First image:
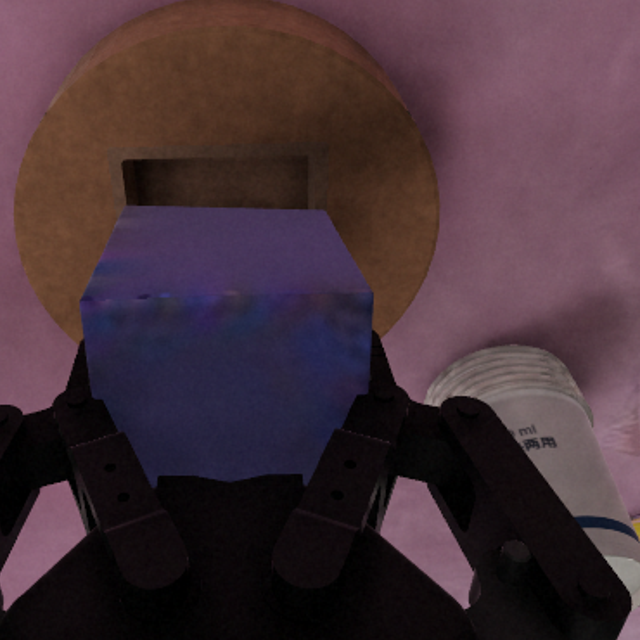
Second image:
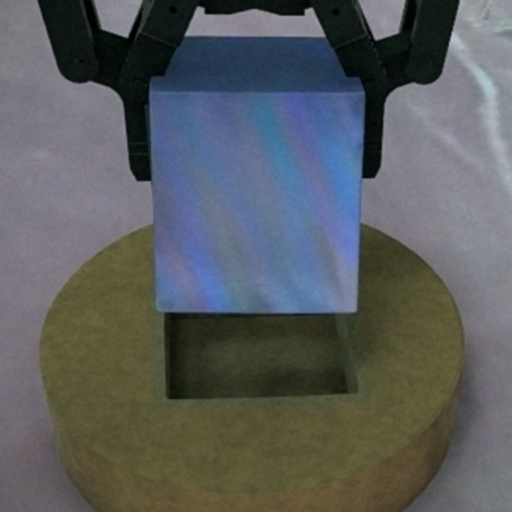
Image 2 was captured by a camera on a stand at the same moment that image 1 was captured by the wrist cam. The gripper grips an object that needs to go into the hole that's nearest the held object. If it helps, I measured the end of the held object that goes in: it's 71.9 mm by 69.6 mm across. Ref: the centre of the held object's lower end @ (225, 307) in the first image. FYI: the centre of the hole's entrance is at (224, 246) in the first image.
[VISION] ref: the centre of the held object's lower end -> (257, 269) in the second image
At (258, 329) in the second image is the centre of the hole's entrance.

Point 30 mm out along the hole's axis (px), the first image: (223, 292)
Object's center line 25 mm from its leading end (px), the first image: (225, 337)
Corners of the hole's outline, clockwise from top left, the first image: (120, 159), (323, 154), (311, 321), (141, 323)
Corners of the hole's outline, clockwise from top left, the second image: (165, 270), (341, 264), (358, 393), (160, 403)
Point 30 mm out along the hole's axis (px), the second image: (256, 270)
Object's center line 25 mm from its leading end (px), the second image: (255, 205)
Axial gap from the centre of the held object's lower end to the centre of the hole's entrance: 33.8 mm
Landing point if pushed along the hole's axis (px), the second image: (259, 336)
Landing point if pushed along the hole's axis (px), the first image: (225, 255)

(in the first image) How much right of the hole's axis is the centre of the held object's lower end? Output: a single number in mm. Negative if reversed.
0.6

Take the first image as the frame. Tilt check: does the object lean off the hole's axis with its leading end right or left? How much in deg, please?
0.1° left

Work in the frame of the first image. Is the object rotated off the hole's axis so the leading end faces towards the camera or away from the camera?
Away

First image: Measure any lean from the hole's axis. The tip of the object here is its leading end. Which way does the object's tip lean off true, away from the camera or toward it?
Away

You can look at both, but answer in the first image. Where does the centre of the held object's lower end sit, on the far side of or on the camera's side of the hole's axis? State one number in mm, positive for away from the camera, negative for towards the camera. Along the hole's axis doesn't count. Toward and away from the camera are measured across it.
4.0

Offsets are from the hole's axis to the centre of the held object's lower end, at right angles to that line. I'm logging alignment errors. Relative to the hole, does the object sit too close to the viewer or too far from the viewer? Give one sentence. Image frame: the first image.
It sits too far from the viewer.

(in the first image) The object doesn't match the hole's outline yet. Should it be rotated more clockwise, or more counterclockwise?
It should be rotated more counterclockwise.

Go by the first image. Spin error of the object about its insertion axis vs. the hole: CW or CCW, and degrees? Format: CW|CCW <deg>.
CW 2.8
